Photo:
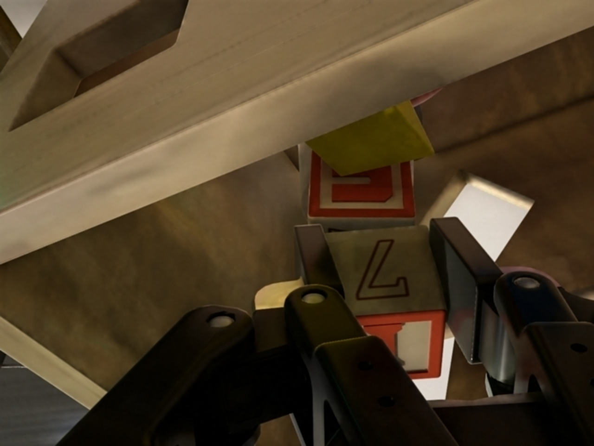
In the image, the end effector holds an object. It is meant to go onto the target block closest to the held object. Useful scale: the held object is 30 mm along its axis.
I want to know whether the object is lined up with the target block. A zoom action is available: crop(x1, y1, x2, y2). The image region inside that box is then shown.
crop(250, 140, 510, 400)
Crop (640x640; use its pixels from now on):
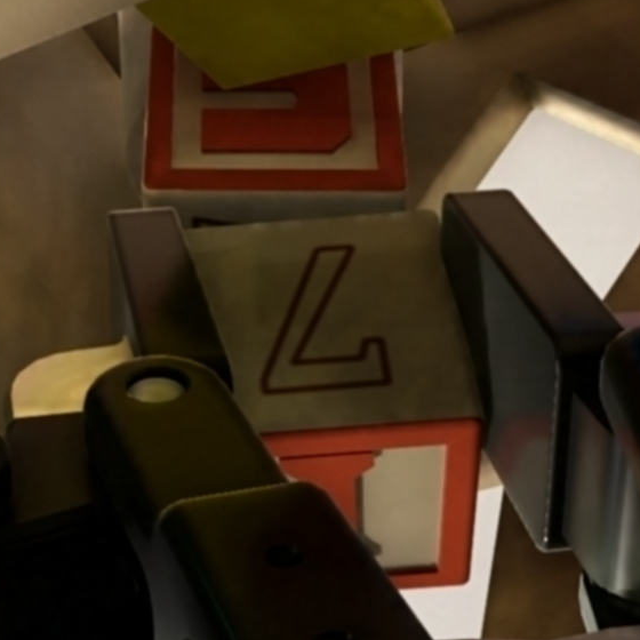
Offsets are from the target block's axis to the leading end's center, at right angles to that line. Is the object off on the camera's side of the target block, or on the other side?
the other side
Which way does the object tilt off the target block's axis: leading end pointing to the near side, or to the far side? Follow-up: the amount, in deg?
1.4 deg to the far side
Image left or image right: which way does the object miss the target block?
Image right
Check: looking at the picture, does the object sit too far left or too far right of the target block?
Too far right
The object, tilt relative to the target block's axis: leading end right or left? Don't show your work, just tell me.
left
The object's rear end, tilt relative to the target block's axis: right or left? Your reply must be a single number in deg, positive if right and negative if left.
4.2
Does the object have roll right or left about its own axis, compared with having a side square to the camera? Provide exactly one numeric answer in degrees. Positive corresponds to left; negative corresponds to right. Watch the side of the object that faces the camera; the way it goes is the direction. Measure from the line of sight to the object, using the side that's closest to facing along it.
-4.3
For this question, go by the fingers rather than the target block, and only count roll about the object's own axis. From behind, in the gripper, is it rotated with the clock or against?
against
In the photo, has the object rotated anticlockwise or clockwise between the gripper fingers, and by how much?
It has rotated 5.8° anticlockwise between the fingers.
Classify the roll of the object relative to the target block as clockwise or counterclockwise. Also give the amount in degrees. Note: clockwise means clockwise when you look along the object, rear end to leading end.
2.9 deg counterclockwise
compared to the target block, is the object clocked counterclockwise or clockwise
counterclockwise
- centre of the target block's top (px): [271, 278]
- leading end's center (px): [304, 305]
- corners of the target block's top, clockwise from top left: [140, 187], [410, 188], [390, 360], [148, 358]
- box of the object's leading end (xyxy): [167, 203, 438, 396]
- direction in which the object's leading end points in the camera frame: [-0.02, -0.69, 0.72]
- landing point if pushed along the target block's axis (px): [303, 286]
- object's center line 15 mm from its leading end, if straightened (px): [308, 408]
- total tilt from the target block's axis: 4.5 deg
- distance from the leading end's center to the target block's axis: 4.1 mm
